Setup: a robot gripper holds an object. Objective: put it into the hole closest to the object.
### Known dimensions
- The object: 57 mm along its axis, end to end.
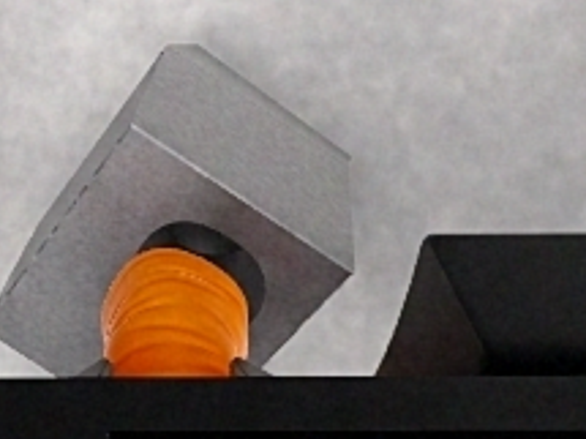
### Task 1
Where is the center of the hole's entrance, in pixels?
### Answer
(193, 283)
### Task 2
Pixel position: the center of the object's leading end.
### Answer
(171, 311)
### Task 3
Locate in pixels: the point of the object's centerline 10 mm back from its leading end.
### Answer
(171, 340)
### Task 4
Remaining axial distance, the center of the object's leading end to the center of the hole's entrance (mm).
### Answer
15 mm
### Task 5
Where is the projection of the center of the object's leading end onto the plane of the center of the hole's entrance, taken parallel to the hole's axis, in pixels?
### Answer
(182, 268)
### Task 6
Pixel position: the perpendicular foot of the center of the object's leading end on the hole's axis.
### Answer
(183, 327)
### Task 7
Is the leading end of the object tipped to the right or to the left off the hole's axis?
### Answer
left
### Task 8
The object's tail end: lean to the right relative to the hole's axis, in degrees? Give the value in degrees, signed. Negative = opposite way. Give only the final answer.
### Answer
8
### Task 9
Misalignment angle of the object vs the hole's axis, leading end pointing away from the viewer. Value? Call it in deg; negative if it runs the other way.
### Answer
8
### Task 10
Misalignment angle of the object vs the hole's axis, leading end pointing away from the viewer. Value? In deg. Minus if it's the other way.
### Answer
8
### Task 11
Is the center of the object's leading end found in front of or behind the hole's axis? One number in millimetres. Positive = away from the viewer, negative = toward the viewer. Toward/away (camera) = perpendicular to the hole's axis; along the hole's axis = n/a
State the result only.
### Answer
-3
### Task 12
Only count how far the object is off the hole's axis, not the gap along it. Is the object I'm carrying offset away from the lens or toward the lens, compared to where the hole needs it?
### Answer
It's offset toward the lens.
